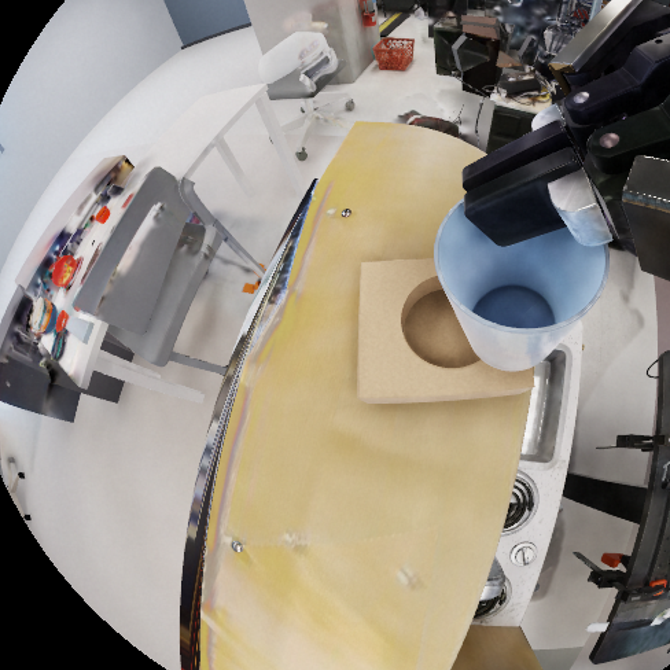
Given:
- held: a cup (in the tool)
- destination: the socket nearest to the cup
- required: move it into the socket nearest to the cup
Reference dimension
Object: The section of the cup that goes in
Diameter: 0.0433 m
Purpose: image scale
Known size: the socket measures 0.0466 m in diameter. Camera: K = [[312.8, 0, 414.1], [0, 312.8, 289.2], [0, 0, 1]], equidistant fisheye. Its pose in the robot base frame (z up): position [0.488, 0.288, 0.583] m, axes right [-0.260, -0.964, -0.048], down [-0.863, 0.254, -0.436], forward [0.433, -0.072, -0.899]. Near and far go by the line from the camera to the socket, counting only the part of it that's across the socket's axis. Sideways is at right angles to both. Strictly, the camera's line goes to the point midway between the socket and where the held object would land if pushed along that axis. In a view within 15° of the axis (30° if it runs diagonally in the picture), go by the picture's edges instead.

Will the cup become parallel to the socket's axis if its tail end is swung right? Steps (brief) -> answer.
Lower end at (512, 326)
50 mm back along its center line: (519, 272)
If it were straight, that would be at (549, 272)
The difference has a component of 27.8 px left
At about 3.19 px/mm, that's 27.8 / 3.19 = 8.7 mm
Its tail end leans asin(8.7 / 50) = 10° that way, so its lower end points right
Final answer: Yes
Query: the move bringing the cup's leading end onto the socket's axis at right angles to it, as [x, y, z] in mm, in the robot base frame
[13.0, 24.8, 0.0]
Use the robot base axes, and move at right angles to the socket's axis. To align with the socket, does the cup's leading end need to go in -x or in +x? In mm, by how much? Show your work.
Move right ≈ -27.2 mm, along [-0.67, -0.74, 0.00]
Move away from the camera ≈ -7.0 mm, along [0.74, -0.67, 0.00]
x: -27.2 × -0.67 + -7.0 × 0.74 = 13.0 mm
Final answer: +x, 13.0 mm
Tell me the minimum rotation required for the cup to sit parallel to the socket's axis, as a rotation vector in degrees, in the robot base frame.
[10, -3, 0]
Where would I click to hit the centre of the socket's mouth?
(451, 318)
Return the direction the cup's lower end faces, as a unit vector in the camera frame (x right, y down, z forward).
[0.24, 0.43, 0.87]
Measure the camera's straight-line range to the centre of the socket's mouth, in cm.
14.4 cm
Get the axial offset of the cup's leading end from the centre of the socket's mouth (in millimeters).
4.0 mm
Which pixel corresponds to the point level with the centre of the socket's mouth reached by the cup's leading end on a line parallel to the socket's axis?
(510, 329)
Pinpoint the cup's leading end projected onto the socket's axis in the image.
(451, 315)
